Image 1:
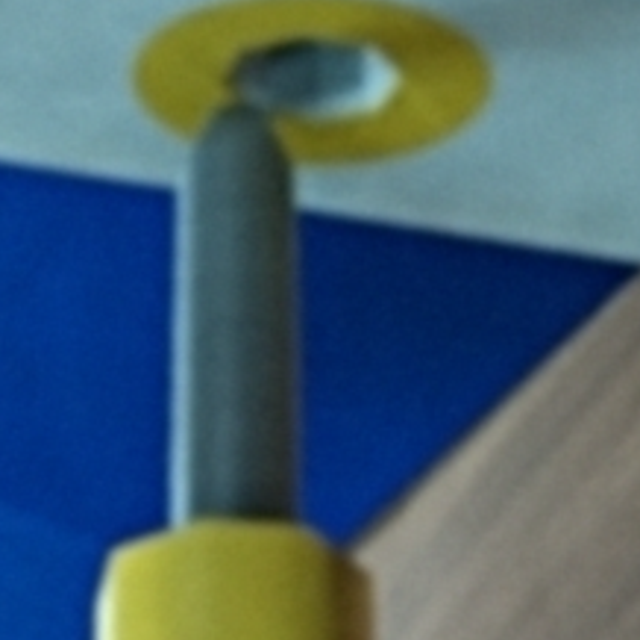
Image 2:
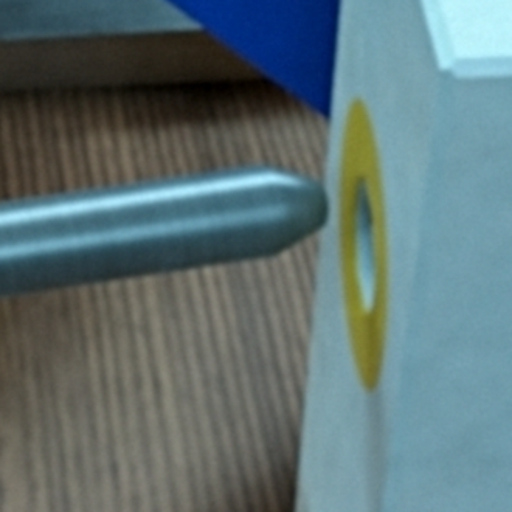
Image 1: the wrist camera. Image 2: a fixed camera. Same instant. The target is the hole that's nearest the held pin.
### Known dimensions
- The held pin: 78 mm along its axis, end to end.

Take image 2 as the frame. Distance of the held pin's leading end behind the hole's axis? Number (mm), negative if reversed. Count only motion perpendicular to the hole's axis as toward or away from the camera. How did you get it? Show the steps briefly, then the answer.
Image 2: leading end at [323, 203], hole at [362, 244]
Image 1: leading end at [238, 116], hole at [311, 83]
Let g be the gap along the axis, d the offset away from image 2's camera, and s the offset downward in image 2
s ≈ -3.8 mm
In image 2 it looks 3.1 mm out along the axis: 0.99 g + 0.16 d = 3.1
In image 1 it looks -5.1 mm across the axis (right is positive): 0.44 d + 0.9 s = -5.1
Solving: g = 3.7 mm, d = -3.8 mm
So: -3.8
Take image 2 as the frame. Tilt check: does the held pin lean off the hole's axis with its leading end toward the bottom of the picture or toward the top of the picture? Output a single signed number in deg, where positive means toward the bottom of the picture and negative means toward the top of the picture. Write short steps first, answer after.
Leading end at [323, 203]
20 mm back along its center line: [97, 236]
If it were straight, that would be at [92, 215]
The difference has a component of 21.6 px toward the bottom of the picture
At about 11.69 px/mm, that's 21.6 / 11.69 = 1.8 mm
Its back end leans asin(1.8 / 20) = 5° that way, so its leading end points toward the top of the picture
So: -5
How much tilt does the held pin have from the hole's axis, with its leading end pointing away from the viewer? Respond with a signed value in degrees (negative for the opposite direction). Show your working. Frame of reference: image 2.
If it were straight, the held pin would be seen about 82° from end-on
It's seen about 74° from end-on
Its back end leans 82 - 74 = 8° toward the viewer, so its leading end points away from the viewer
So: 8
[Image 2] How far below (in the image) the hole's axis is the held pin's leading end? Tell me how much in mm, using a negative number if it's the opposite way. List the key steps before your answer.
Leading end at [323, 203], hole at [362, 244]
Gap along the axis ≈ 3.8 mm
Pushed straight in, it lands at [367, 200]
Its miss has a component of 43.7 px toward the top of the picture
Scale that way ≈ 11.48 px/mm
Offset = 43.7 / 11.48 = 3.8 mm
So: -3.8
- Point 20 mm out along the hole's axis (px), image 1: [307, 341]
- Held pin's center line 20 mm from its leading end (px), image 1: [237, 360]
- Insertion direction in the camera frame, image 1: [0.03, -0.85, 0.53]
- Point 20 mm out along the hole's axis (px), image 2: [135, 256]
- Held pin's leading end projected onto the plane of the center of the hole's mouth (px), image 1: [239, 69]
